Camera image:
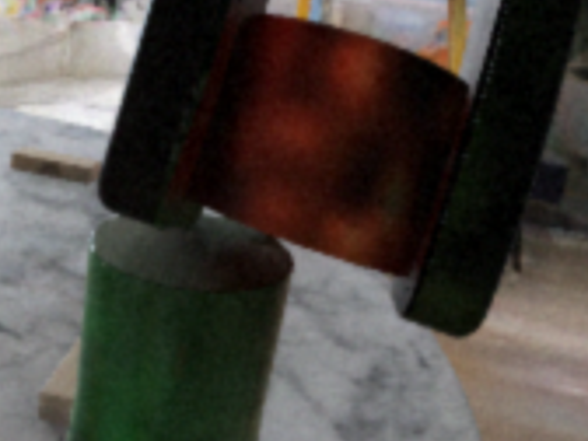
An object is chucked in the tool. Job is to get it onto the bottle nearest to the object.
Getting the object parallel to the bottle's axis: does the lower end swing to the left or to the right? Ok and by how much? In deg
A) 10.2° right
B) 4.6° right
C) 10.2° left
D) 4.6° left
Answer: A
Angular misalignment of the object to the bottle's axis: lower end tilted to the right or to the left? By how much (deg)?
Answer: Left, 10.2°
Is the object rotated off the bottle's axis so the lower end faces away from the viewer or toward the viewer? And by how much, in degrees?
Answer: Toward, 14.5°
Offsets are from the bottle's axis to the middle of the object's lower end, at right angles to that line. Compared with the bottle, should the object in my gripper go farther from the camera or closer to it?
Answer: It should go farther from the camera.
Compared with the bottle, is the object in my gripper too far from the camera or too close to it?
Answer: It's too close to the camera.
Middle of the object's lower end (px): [302, 234]
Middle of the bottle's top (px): [192, 246]
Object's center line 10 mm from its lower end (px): [335, 136]
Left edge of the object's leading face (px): [183, 194]
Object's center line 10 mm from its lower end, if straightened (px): [319, 135]
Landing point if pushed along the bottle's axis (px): [295, 271]
